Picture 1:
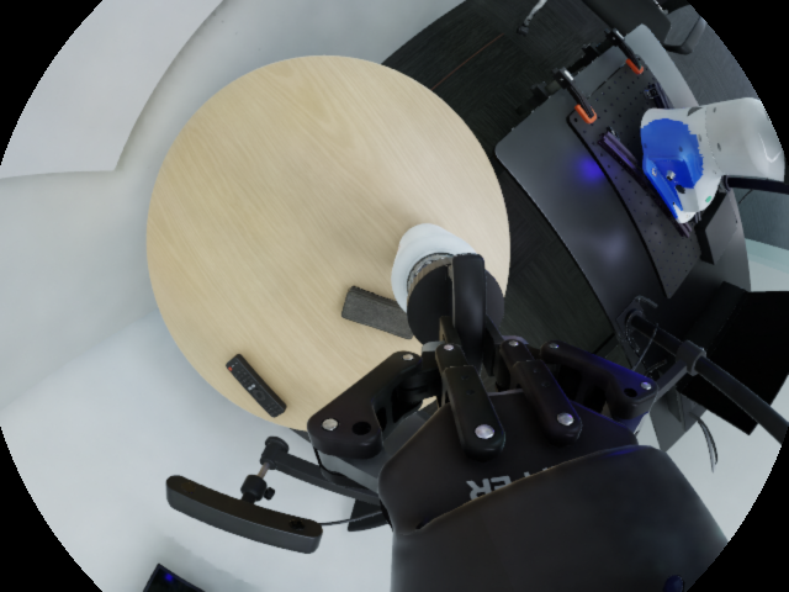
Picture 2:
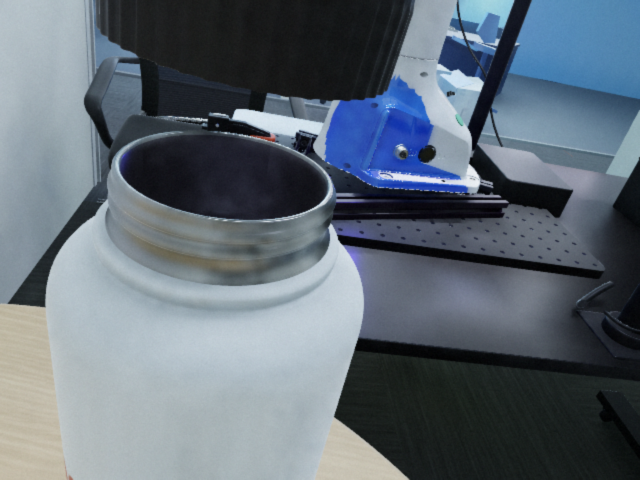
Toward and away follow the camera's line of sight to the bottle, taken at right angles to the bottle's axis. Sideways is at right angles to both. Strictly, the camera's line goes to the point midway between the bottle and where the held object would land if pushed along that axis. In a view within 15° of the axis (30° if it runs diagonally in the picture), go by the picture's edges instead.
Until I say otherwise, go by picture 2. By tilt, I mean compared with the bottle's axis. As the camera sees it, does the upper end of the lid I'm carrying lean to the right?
Yes

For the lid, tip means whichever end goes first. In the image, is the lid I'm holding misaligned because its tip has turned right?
No

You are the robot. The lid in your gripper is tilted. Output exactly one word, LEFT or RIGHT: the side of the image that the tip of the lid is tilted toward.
LEFT

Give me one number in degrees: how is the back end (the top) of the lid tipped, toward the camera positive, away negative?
+1.7°

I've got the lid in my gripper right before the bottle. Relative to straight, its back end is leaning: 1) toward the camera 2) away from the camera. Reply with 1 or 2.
1

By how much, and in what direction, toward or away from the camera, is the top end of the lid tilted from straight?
1.7° toward the camera

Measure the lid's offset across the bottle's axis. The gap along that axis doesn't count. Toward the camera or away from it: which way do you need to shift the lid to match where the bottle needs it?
Toward

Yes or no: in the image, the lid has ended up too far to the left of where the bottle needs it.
No
